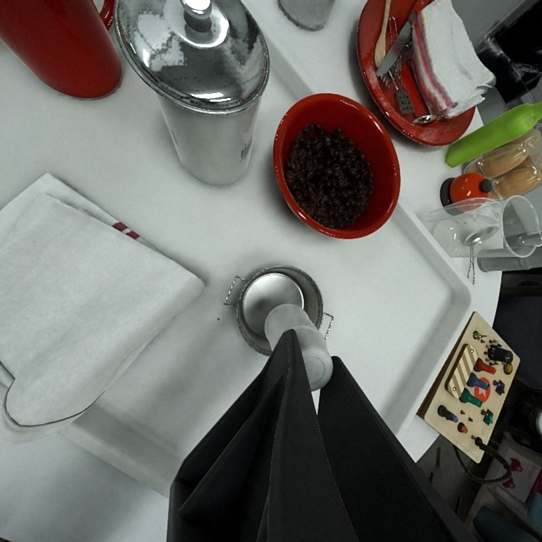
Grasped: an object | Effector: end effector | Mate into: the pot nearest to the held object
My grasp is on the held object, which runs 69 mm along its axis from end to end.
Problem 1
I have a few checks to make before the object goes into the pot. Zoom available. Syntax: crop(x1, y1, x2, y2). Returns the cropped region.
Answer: crop(170, 240, 390, 460)
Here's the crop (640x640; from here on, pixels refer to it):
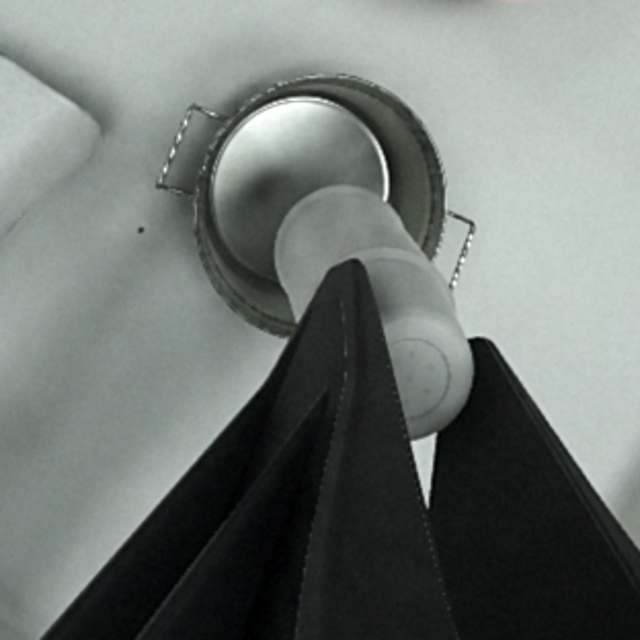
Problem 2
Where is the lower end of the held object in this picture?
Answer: [340, 250]
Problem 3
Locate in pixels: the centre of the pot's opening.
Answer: [329, 206]
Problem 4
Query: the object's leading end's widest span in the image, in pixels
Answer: 134 px
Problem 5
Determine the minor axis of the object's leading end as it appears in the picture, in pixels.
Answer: 128 px
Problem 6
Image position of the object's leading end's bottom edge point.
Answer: [340, 315]
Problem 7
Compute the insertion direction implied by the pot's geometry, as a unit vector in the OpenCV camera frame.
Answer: [-0.25, 0.03, 0.97]
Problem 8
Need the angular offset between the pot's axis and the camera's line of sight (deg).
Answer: 22°
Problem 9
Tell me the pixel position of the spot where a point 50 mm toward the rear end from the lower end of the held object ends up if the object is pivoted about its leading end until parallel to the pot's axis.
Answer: [412, 309]
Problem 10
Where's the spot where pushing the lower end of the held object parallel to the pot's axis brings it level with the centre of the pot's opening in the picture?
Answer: [326, 238]
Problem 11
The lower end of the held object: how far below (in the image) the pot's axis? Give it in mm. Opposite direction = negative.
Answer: +11.7
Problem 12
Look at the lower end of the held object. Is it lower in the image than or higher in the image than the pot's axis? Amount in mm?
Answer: lower, 11.7 mm
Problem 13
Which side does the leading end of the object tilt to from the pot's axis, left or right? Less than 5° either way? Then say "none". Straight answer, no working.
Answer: right
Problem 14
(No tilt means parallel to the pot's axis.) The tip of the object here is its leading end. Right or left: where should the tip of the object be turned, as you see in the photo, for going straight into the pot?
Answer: left
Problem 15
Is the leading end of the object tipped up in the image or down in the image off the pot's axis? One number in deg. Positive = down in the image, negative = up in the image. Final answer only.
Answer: -5
